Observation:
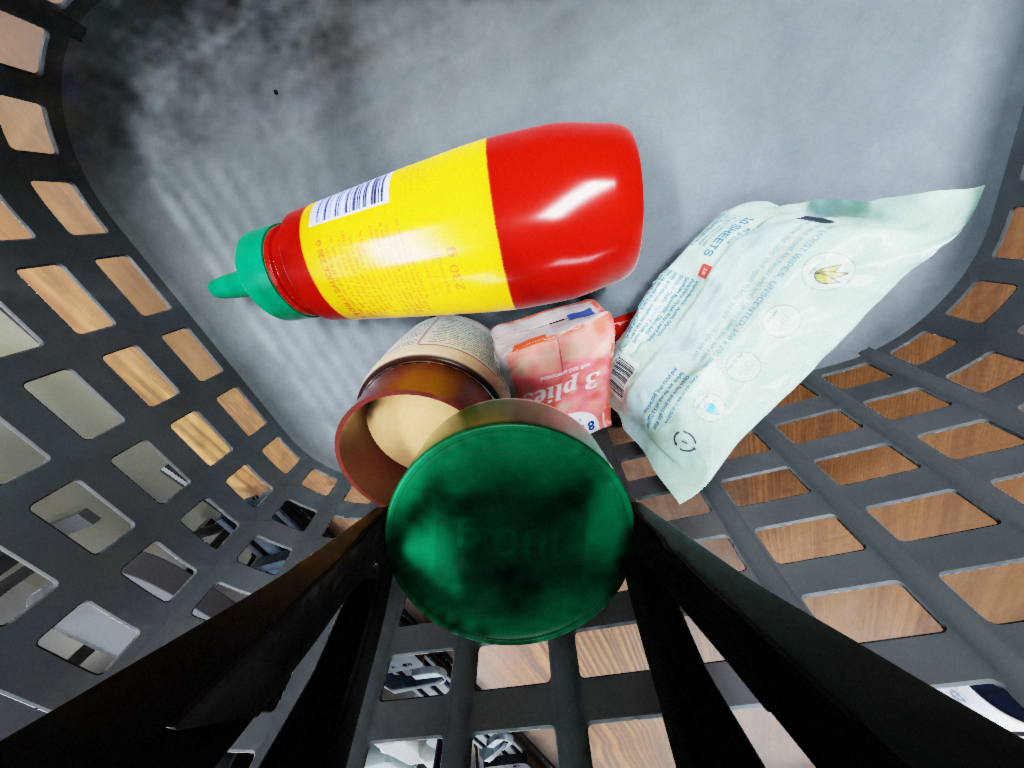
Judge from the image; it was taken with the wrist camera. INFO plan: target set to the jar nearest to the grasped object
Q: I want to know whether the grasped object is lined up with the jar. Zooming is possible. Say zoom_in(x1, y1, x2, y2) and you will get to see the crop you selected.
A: zoom_in(220, 228, 760, 768)
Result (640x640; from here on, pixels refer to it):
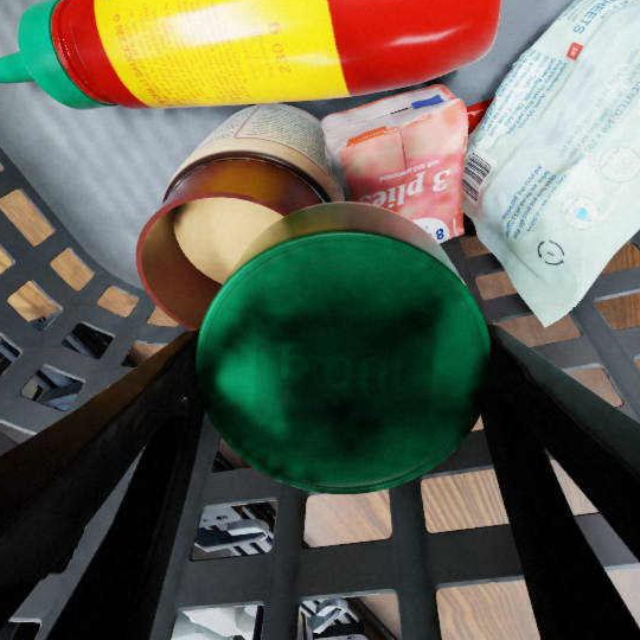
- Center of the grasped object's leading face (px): [344, 316]
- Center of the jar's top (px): [233, 276]
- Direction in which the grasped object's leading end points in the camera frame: [0.00, -0.20, 0.98]
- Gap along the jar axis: 11.7 mm
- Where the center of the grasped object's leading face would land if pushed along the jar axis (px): [345, 287]
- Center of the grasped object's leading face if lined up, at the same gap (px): [221, 304]
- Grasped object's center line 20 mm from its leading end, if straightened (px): [342, 380]

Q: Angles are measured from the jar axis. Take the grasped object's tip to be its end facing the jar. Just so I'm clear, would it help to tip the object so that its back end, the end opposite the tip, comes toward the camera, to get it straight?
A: No

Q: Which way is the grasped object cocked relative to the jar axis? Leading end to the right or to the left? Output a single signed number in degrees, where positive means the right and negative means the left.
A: 2.5

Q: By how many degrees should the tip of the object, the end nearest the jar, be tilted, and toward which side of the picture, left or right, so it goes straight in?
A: 2.5° to the left
